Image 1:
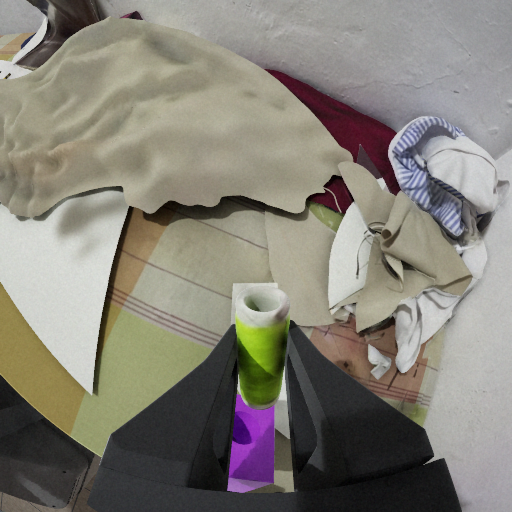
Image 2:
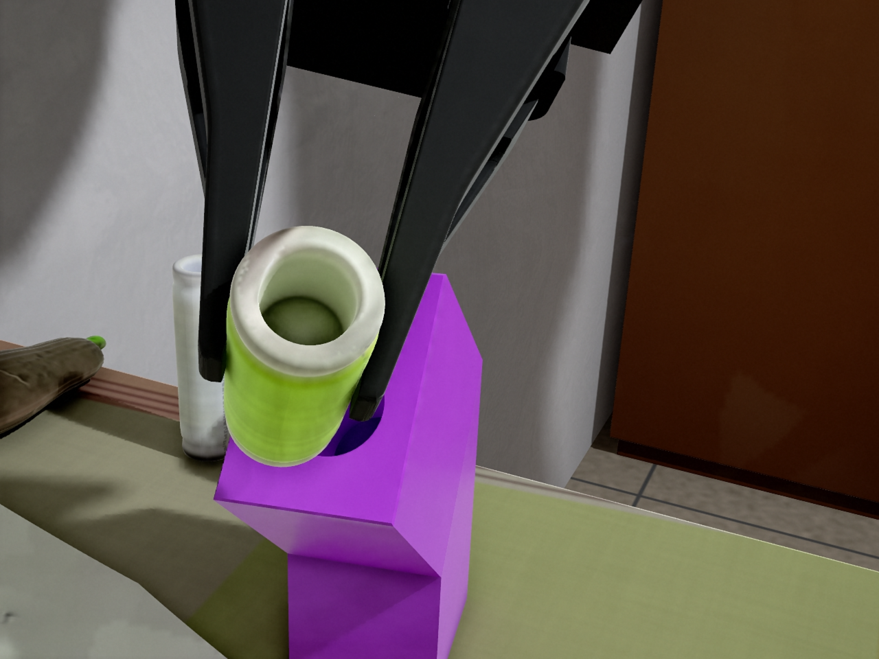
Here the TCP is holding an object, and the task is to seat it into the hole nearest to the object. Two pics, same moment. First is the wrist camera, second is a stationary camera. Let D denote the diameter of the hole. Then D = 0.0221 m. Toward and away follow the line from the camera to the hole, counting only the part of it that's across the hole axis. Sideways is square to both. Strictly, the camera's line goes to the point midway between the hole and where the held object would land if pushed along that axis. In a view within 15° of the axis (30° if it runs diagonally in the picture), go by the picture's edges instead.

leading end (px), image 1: (260, 394)
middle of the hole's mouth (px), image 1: (242, 427)
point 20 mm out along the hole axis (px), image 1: (255, 415)
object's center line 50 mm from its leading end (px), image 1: (262, 329)
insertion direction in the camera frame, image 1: [-0.38, 0.81, 0.45]
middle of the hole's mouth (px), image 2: (332, 405)
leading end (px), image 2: (281, 414)
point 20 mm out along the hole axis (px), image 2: (303, 369)
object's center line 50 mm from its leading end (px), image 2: (301, 330)
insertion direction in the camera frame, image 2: [0.19, 0.40, 0.90]
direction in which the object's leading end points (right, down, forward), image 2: [-0.18, 0.31, 0.93]
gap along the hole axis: 24.6 mm
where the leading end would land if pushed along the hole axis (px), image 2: (319, 454)
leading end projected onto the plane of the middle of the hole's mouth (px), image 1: (244, 412)
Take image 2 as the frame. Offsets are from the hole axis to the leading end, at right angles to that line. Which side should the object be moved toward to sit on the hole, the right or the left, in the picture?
right
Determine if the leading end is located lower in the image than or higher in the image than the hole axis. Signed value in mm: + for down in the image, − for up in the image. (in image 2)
10.4
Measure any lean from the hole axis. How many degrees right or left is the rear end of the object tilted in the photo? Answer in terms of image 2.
22° right.
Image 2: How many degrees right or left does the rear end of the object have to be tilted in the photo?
22° left.
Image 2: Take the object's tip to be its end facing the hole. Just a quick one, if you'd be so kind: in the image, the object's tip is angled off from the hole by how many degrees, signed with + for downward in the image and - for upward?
-5°
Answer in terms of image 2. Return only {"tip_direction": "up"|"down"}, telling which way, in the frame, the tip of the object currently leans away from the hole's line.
{"tip_direction": "up"}
